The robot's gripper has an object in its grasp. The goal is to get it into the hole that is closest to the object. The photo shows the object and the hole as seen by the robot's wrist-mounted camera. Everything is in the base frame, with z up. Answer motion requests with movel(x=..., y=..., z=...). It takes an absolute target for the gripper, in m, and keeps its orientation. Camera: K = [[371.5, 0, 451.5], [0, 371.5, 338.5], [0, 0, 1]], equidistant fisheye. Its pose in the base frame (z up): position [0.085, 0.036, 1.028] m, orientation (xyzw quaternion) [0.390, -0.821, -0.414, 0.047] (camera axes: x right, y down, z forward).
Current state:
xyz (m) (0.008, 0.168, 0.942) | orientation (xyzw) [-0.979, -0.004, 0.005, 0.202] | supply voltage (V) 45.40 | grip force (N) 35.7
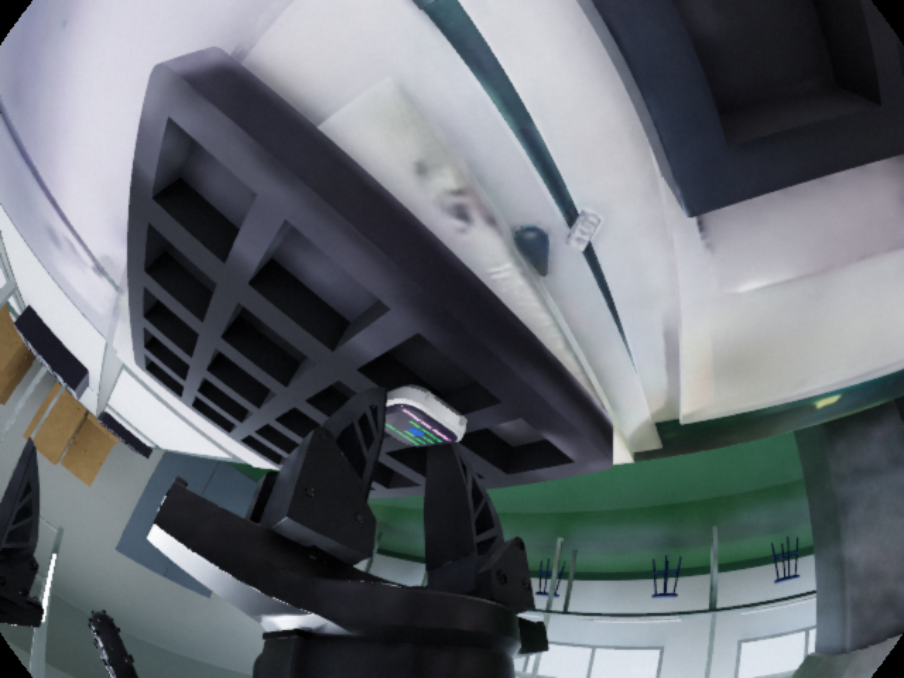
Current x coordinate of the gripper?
0.008
